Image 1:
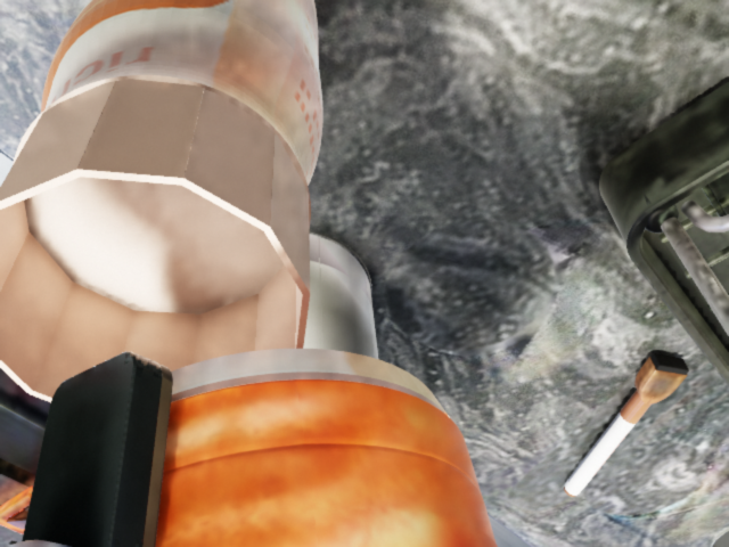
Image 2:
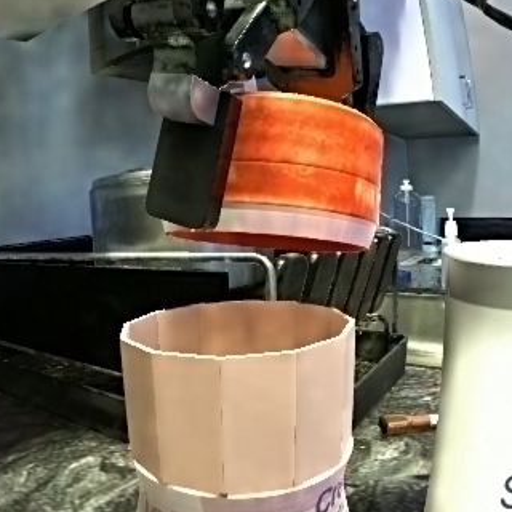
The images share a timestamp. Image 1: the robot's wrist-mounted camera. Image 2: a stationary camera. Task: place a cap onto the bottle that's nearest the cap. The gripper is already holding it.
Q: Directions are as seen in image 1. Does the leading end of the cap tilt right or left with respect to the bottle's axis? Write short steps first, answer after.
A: Leading end at (269, 454)
10 mm back along its center line: (273, 504)
If it were straight, that would be at (267, 500)
The difference has a component of 7.5 px right
At about 5.67 px/mm, that's 7.5 / 5.67 = 1.3 mm
Its rear end leans asin(1.3 / 10) = 7° that way, so its leading end points left
So: left

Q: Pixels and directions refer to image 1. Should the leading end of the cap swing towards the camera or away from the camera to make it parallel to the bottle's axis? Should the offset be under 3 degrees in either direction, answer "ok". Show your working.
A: Leading end at (269, 454)
10 mm back along its center line: (273, 504)
If it were straight, that would be at (267, 500)
The difference has a component of 4.8 px away from the camera
At about 3.41 px/mm, that's 4.8 / 3.41 = 1.4 mm
Its rear end leans asin(1.4 / 10) = 8° that way, so its leading end points towards the camera
So: away

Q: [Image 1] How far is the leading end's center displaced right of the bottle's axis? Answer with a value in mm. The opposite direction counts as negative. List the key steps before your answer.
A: Leading end at (269, 454), bottle at (139, 317)
Gap along the axis ≈ 19.5 mm
Pushed straight on, it lands at (272, 376)
Its miss has a component of 139.5 px right
Scale that way ≈ 5.16 px/mm
Offset = 139.5 / 5.16 = 27.0 mm
So: 27.0

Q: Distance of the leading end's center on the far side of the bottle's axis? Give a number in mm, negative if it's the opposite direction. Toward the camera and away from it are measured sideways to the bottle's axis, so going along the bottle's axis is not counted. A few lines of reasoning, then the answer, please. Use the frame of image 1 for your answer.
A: Image 1: leading end at (269, 454), bottle at (139, 317)
Image 2: leading end at (266, 242), bottle at (237, 323)
Let g be the gap along the axis, d the offset away from image 1's camera, and s the offset to the right in image 1
s ≈ 27.1 mm
In image 1 it looks 19.7 mm out along the axis: 0.69 g + 0.72 d - 0.1 s = 19.7
In image 2 it looks 25.4 mm out along the axis: 0.97 g + 0.01 d + 0.23 s = 25.4
Solving: g = 19.6 mm, d = 12.3 mm
So: 12.3
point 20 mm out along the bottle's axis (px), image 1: (119, 397)
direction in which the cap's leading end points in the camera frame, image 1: [-0.16, -0.74, 0.65]
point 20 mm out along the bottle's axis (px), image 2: (234, 250)
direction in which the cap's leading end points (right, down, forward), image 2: [-0.08, 1.00, 0.01]
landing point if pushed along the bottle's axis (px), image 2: (269, 301)

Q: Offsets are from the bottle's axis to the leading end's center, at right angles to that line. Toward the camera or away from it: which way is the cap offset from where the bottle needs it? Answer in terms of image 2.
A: Away

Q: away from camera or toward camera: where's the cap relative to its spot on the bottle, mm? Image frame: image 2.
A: away from camera, 28.1 mm
